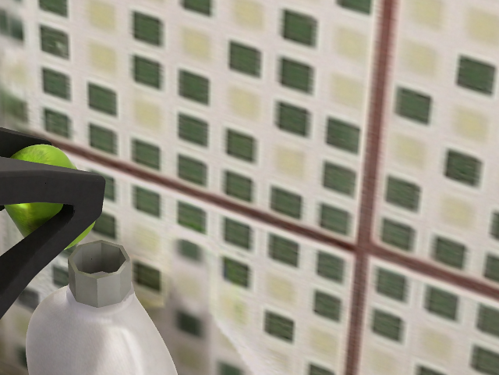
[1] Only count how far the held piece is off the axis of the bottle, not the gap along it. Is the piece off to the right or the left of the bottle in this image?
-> The left
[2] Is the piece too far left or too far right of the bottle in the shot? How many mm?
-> Left, 12 mm
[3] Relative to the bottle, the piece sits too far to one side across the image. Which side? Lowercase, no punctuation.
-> left
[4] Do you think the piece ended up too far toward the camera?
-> Yes
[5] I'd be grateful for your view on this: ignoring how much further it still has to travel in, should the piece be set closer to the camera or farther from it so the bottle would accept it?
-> farther
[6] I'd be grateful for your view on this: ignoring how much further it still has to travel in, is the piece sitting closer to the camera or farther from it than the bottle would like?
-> closer
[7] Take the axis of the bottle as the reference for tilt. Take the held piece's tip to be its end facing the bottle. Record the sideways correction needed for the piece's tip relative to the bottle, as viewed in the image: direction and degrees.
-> Left, 19°
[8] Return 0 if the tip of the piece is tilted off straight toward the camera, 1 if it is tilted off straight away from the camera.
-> 1
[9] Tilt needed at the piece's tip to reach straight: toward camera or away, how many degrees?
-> Toward, 12°
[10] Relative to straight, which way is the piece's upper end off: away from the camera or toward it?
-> Its upper end is off toward the camera.
